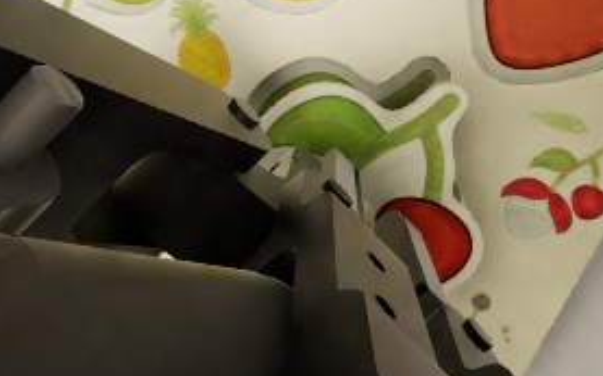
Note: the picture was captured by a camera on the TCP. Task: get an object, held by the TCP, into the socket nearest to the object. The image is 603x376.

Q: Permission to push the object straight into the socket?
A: No. Shift the object 2.9 mm left and 3.1 mm towards the camera. Then slide it straight in.
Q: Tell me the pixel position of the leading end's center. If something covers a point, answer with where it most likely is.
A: [329, 208]
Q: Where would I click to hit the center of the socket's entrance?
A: [318, 182]
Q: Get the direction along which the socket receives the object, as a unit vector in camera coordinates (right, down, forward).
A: [0.10, -0.14, 0.99]
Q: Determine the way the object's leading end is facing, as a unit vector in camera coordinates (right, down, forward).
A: [0.12, -0.14, 0.98]
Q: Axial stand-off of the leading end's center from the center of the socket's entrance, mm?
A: 8.5 mm
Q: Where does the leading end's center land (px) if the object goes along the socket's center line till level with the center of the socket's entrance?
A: [330, 196]
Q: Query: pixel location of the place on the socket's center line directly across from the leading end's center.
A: [317, 193]
